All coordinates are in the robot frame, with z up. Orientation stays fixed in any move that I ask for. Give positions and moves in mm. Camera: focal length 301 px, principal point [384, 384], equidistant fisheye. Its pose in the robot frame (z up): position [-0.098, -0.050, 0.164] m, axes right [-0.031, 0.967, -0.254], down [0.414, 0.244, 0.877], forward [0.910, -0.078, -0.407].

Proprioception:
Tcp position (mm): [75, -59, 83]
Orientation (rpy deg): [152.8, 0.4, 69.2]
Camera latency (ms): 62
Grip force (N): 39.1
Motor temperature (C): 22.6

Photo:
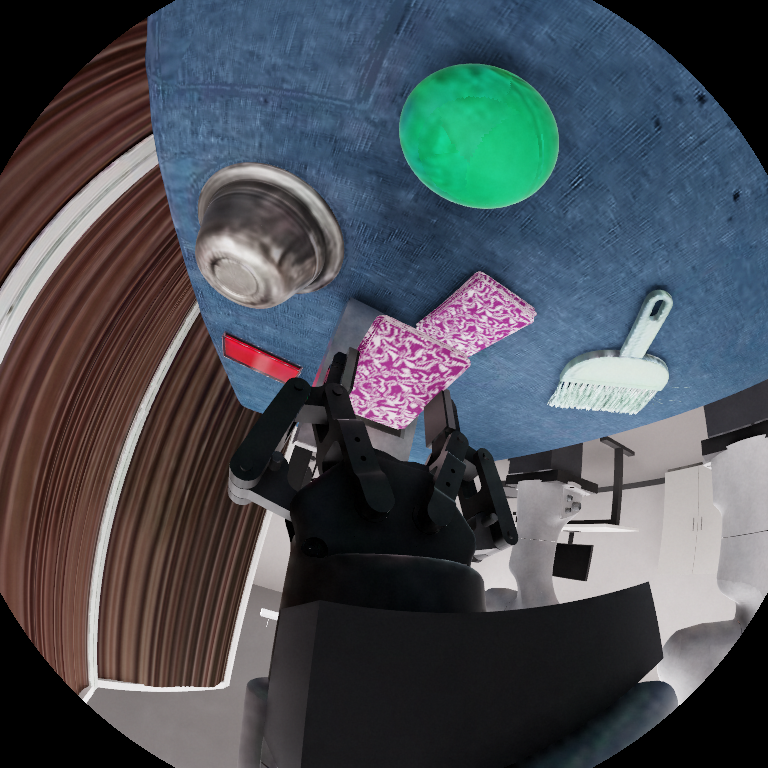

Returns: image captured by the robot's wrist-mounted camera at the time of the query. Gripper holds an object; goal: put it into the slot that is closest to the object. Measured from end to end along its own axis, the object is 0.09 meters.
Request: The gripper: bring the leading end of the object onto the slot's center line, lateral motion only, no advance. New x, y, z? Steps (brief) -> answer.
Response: Now at [75, -59, 83]
Move by [1, 3, 1]
x: 75 + 1 = 76
y: -59 + 3 = -56
z: 83 + 1 = 84
Answer: [76, -56, 84]
